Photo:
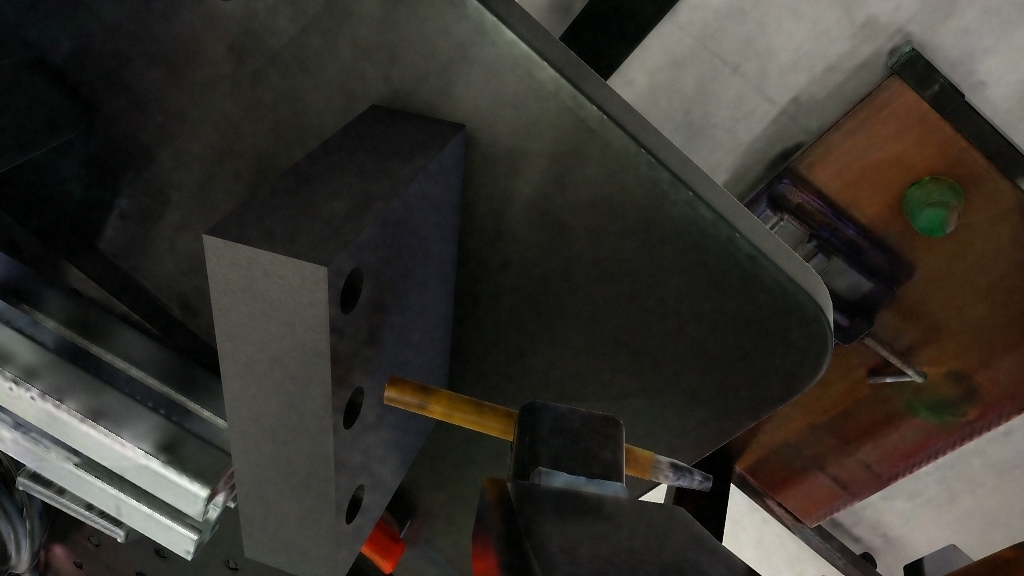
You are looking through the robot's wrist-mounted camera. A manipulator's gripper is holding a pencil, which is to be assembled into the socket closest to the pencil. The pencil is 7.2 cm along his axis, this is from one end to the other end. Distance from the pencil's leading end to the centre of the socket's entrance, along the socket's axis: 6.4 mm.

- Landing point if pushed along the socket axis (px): (357, 379)
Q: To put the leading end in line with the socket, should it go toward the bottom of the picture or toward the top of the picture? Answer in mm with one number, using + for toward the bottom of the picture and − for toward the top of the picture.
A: +6.1
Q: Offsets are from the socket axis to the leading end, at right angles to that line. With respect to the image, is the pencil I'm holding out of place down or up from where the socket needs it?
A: up
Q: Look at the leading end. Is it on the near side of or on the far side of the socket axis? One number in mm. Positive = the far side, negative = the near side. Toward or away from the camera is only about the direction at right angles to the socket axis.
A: -3.1
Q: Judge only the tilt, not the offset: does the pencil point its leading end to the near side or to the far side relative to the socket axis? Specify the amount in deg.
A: 7° to the near side
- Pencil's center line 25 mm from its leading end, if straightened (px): (492, 419)
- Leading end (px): (384, 387)
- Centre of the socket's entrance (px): (353, 407)
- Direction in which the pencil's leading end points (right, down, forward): [-0.96, -0.27, 0.08]
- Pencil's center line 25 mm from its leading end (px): (494, 420)
